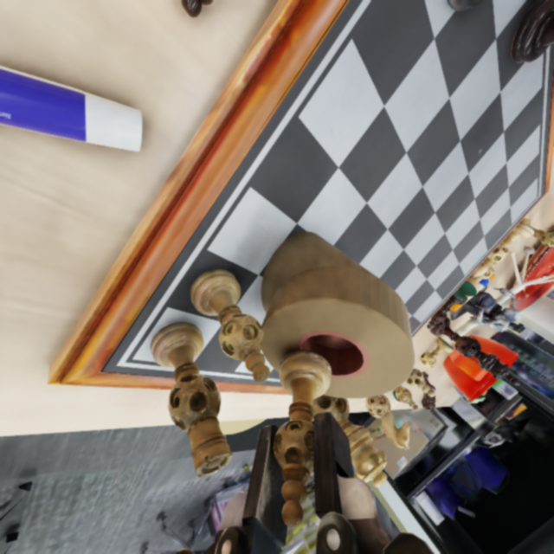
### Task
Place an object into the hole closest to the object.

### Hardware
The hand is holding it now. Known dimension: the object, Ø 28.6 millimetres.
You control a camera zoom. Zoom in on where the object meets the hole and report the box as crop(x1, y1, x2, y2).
crop(150, 250, 440, 540)
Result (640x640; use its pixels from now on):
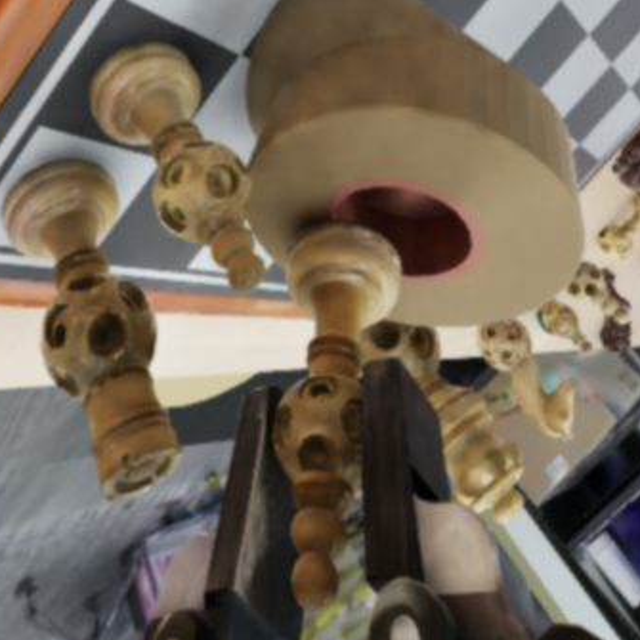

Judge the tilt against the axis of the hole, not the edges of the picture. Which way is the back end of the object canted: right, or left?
It's canted right.

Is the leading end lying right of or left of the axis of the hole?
Left

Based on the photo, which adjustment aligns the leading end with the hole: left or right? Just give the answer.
Right

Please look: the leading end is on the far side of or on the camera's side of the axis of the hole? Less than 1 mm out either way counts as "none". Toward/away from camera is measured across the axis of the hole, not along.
Far side

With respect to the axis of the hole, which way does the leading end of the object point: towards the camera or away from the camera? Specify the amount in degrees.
Away, 8°

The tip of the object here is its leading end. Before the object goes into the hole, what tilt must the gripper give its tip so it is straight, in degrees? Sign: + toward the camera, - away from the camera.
+8°

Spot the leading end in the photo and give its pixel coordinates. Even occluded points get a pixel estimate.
(343, 260)

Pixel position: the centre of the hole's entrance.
(399, 234)

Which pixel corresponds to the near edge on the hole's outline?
(409, 188)

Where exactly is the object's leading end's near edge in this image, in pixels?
(348, 218)

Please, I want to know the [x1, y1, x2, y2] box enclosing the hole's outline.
[332, 186, 471, 276]

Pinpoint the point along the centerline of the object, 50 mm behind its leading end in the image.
(324, 478)

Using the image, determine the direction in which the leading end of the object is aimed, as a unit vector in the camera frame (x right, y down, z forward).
[0.16, -0.50, 0.85]

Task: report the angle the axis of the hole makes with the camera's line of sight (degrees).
53°

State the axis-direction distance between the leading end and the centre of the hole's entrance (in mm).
3 mm
